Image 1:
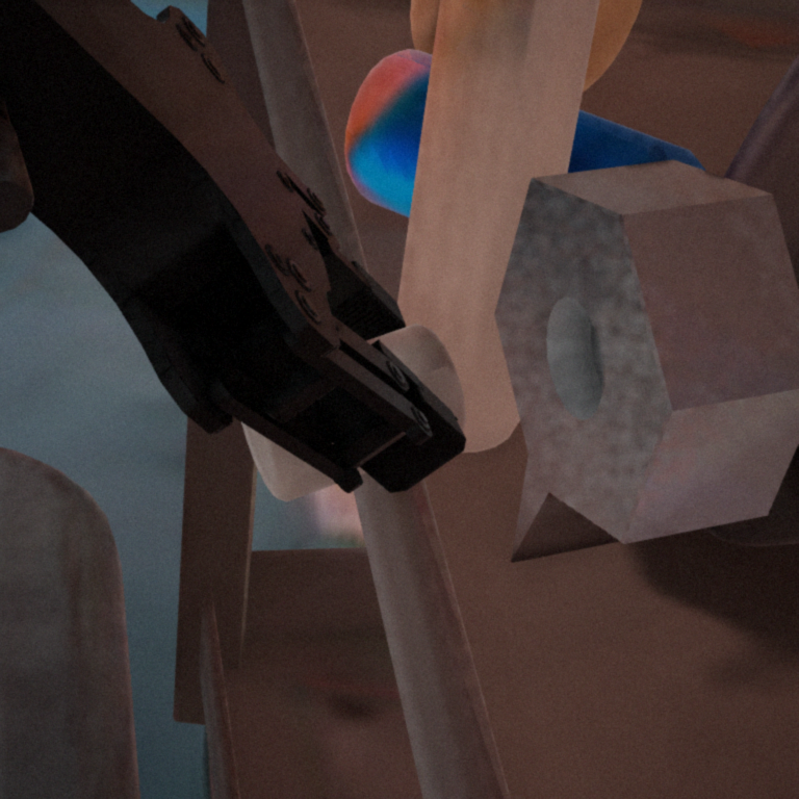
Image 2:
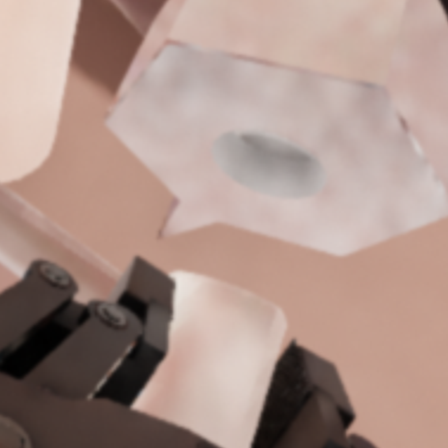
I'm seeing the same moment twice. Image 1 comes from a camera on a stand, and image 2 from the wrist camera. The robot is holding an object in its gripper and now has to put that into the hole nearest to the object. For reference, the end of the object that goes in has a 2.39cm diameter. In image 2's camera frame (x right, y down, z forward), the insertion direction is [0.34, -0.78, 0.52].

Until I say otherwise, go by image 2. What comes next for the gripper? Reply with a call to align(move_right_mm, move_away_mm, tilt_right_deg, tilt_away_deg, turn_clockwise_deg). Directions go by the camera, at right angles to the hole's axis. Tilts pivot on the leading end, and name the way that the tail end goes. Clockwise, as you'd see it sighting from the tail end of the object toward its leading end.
align(-0.5, 0.3, 0, -11, 0)
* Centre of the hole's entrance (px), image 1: (574, 358)
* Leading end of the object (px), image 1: (441, 379)
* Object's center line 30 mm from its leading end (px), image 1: (300, 429)
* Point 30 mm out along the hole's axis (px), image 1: (437, 380)
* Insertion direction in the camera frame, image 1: [0.92, -0.15, 0.36]
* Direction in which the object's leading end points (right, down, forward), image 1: [0.91, -0.32, 0.27]
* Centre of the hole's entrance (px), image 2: (267, 165)
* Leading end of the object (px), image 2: (227, 293)
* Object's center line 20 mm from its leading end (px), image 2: (190, 402)
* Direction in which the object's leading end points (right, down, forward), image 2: [0.34, -0.87, 0.35]
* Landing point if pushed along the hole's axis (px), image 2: (270, 165)
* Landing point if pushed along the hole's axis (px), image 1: (575, 358)
